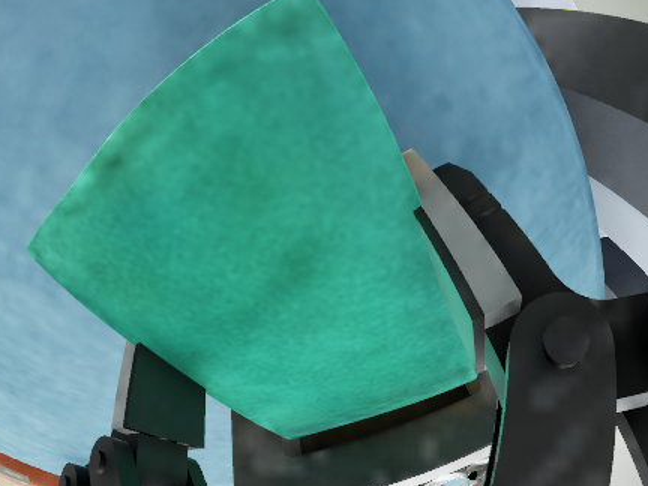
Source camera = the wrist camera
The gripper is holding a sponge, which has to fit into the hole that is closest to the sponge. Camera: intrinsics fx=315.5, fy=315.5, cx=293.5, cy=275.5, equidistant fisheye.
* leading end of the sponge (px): (371, 383)
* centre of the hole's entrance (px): (371, 392)
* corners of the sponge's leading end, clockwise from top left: (287, 380), (451, 316), (478, 380), (288, 441)
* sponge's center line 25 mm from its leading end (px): (339, 349)
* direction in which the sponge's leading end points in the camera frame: [0.53, 0.63, 0.56]
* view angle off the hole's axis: 26°
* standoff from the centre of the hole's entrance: 6.3 mm
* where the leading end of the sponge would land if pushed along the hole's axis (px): (374, 390)
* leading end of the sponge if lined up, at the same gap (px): (368, 385)

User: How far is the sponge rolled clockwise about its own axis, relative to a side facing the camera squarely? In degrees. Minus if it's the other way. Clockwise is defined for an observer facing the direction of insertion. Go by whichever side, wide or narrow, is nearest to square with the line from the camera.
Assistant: 27

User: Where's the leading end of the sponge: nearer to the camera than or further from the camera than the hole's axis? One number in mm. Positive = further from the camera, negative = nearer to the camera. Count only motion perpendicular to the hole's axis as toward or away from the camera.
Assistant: 0.1

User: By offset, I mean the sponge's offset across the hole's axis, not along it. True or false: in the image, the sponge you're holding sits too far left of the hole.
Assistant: False

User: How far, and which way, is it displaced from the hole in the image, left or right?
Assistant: 1.1 mm right

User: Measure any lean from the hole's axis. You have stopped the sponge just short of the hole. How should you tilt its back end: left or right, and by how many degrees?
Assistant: Right, 9°

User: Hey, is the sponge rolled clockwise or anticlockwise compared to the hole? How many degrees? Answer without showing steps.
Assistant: 6° clockwise

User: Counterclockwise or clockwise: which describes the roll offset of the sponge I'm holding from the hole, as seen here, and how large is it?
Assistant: Clockwise, 6°.

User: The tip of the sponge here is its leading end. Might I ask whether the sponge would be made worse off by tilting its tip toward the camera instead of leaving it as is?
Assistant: Yes

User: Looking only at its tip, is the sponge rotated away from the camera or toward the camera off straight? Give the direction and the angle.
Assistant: Toward the camera, 3°
